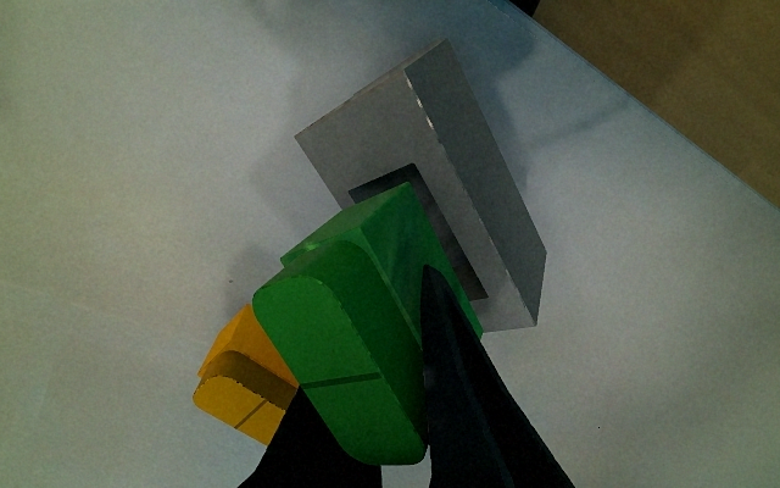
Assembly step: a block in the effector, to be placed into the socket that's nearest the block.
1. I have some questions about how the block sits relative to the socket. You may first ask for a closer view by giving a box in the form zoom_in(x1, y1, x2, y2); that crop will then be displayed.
zoom_in(200, 28, 660, 488)
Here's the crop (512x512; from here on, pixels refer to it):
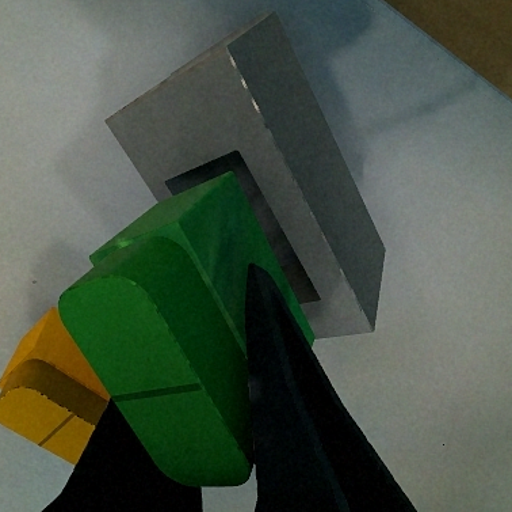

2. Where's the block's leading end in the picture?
[235, 270]

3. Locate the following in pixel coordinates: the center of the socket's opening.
[243, 241]

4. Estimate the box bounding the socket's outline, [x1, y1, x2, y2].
[163, 149, 321, 313]

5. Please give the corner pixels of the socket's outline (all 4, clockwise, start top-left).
[163, 181], [237, 149], [321, 300], [248, 313]

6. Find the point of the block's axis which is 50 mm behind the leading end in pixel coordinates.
[167, 372]

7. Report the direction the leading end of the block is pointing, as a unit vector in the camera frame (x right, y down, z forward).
[0.37, -0.43, 0.82]

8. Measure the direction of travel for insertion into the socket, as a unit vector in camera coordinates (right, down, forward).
[0.37, -0.56, 0.74]

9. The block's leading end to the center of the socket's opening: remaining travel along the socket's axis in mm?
14.9 mm

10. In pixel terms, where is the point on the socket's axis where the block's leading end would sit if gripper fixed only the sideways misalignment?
[229, 267]

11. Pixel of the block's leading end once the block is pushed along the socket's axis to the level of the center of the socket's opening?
[249, 244]

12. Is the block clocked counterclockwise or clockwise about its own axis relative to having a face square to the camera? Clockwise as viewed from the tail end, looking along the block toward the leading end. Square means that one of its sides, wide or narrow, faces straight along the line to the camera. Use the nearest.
Clockwise

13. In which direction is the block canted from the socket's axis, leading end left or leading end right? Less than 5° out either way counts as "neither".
neither

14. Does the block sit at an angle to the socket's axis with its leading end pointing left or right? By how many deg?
Right, 3.5°

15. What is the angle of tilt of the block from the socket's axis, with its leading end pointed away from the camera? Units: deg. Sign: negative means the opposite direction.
8.2

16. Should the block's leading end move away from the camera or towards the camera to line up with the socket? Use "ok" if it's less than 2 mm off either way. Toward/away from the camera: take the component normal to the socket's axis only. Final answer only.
ok
